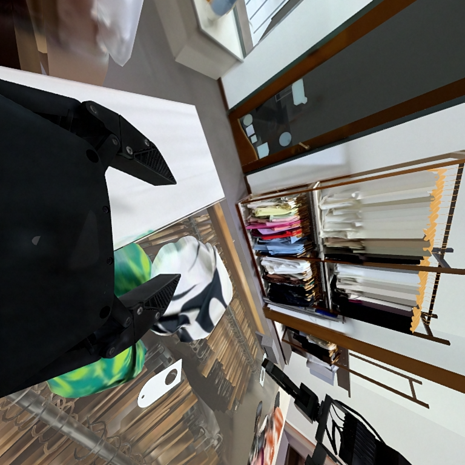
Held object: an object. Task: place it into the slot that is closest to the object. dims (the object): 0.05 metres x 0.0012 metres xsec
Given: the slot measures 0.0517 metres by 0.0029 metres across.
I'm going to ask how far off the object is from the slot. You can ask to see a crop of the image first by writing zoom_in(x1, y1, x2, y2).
zoom_in(210, 310, 310, 410)
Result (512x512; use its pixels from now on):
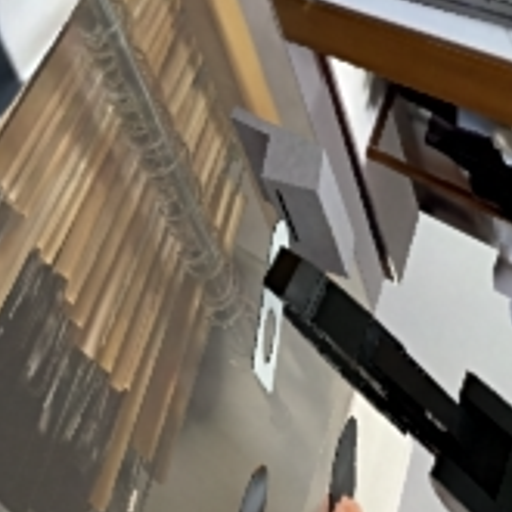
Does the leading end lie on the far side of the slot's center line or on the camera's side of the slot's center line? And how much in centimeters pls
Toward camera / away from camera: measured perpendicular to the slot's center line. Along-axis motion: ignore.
Can't tell exactly from this view: somewhere between 0.50 cm to the camera's side and 1.50 cm to the far side. A closer look or another angle would help.
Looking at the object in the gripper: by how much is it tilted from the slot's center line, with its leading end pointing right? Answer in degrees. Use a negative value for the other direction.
-1.9
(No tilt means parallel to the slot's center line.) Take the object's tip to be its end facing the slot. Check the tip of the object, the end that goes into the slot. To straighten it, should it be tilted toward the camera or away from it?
Away from it
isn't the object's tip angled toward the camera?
yes
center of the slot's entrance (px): (287, 216)
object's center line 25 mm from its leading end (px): (278, 263)
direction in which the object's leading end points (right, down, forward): [0.35, -0.56, 0.75]
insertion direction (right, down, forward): [0.38, -0.44, 0.81]
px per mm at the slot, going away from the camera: 0.7
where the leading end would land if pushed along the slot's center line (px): (284, 218)
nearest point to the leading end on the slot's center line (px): (287, 220)
